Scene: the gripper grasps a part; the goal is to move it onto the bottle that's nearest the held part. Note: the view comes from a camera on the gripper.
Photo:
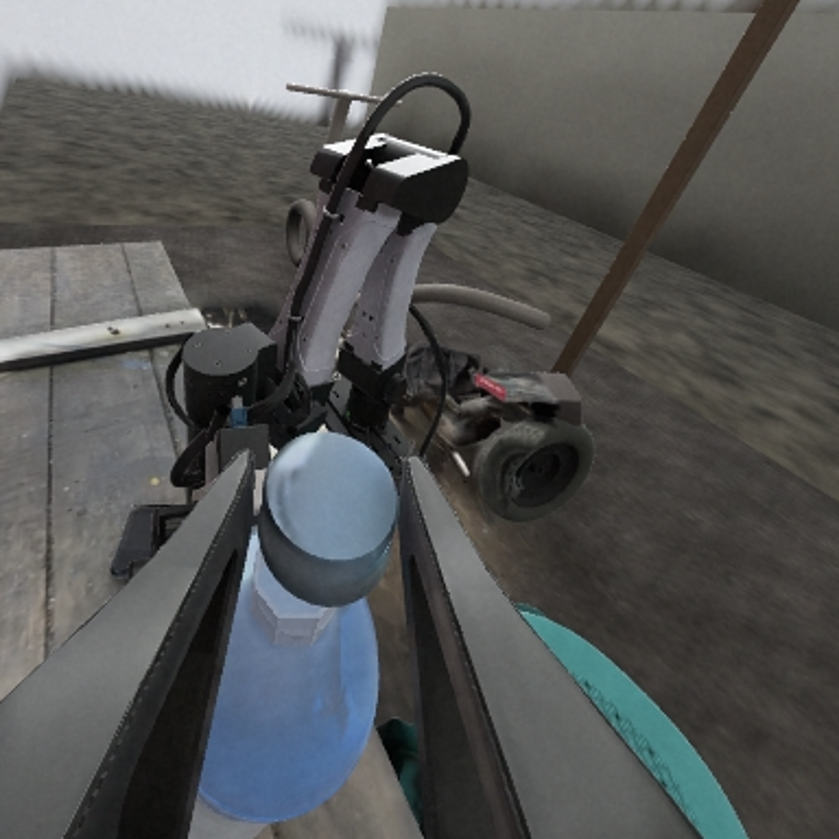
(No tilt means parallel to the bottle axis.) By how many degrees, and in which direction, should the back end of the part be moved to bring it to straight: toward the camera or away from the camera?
7°, away from the camera
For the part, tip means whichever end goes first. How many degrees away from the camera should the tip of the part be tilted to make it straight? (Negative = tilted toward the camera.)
-7°
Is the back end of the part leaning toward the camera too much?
Yes
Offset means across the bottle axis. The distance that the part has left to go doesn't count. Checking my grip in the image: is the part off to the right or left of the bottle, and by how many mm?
Right, 4 mm
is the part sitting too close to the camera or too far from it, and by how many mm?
too close to the camera, 4 mm
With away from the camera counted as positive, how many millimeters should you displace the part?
4 mm
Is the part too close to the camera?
Yes.
